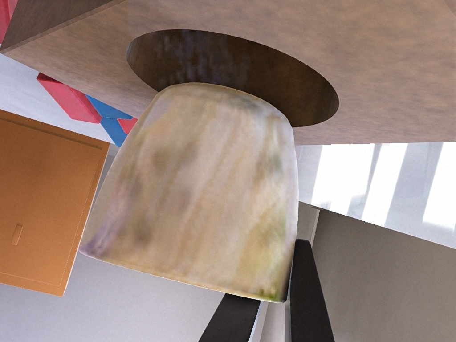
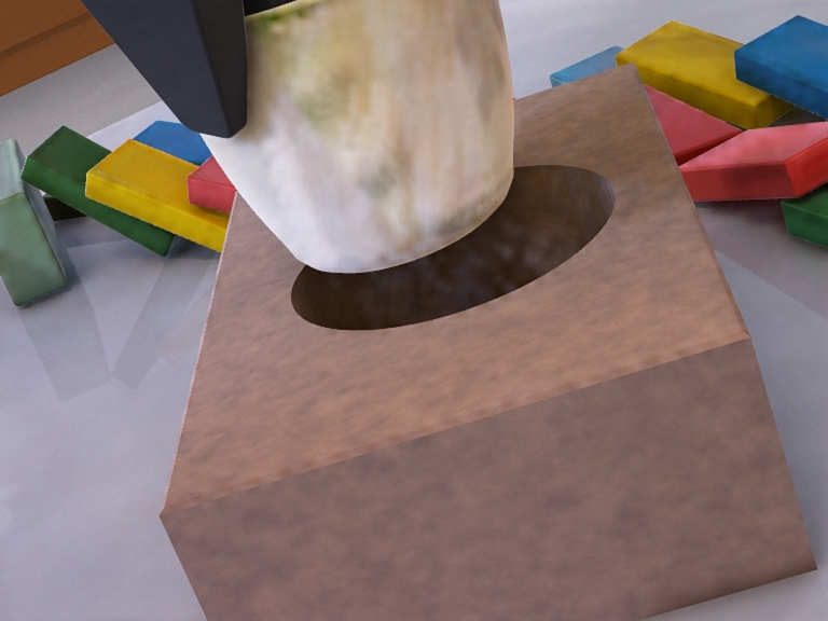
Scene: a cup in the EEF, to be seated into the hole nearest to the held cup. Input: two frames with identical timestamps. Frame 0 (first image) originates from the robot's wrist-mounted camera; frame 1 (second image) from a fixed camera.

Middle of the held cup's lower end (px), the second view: (409, 228)
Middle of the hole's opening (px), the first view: (231, 87)
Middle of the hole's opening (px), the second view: (450, 242)
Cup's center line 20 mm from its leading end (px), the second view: (369, 125)
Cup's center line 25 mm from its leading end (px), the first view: (205, 188)
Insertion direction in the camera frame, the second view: [0.32, 0.86, 0.39]
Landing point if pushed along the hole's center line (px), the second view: (412, 237)
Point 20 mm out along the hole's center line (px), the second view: (413, 137)
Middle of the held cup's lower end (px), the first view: (226, 106)
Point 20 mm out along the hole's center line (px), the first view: (212, 156)
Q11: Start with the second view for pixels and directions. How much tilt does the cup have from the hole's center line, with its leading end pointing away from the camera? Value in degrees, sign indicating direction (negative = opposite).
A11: -1
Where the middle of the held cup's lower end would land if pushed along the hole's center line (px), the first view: (228, 100)
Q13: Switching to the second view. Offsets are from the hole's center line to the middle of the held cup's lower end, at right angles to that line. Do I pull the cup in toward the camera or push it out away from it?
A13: Pull it in toward the camera, 9 mm.
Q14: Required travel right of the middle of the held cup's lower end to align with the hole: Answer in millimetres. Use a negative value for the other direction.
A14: 6
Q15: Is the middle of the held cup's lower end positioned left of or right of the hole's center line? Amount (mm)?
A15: 6 mm left
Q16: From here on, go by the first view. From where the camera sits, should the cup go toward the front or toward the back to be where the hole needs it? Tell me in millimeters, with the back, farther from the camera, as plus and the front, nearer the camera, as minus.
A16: -10 mm
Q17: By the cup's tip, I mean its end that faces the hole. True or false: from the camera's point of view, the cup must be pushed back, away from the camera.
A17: False
